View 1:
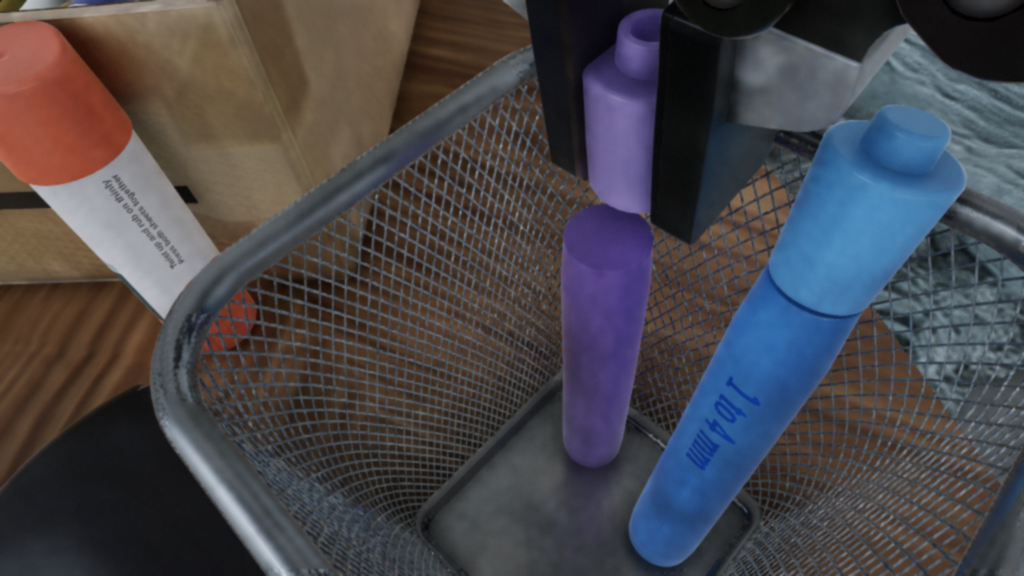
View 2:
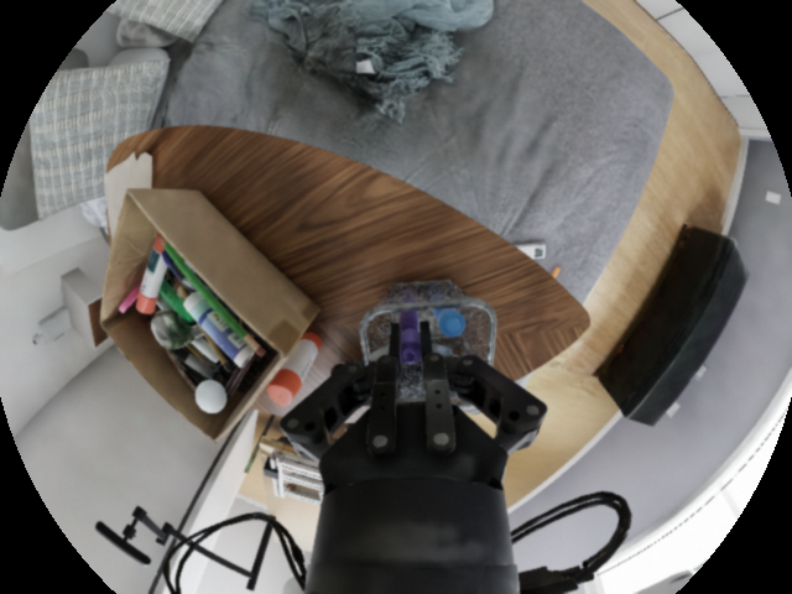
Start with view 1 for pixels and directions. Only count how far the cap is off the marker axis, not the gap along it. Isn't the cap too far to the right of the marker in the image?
Yes
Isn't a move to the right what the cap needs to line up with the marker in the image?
No
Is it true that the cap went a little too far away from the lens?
Yes
